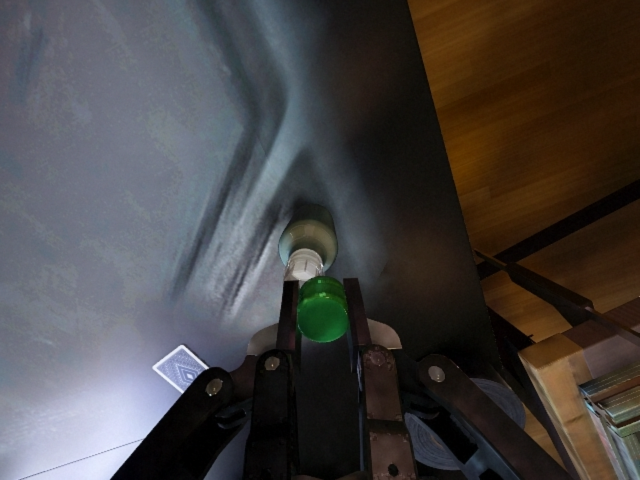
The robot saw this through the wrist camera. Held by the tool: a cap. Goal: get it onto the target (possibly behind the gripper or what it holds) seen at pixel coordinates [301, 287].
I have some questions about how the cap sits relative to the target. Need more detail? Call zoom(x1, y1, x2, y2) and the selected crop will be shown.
zoom(250, 210, 400, 360)
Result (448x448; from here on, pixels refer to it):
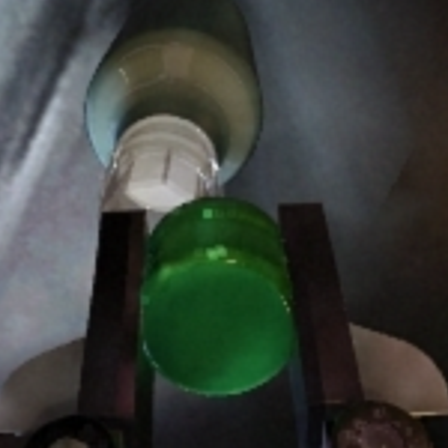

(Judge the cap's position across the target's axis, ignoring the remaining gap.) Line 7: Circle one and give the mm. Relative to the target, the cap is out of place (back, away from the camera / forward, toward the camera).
Back, away from the camera, 1 mm
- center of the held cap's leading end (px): (217, 262)
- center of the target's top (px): (153, 230)
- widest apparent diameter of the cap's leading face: 146 px
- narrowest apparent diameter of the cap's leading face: 130 px
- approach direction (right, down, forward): [0.01, -0.28, 0.96]
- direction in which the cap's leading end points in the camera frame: [0.01, -0.27, 0.96]
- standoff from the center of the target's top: 7 mm
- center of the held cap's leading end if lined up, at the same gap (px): (150, 248)
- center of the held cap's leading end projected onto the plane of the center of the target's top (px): (217, 243)
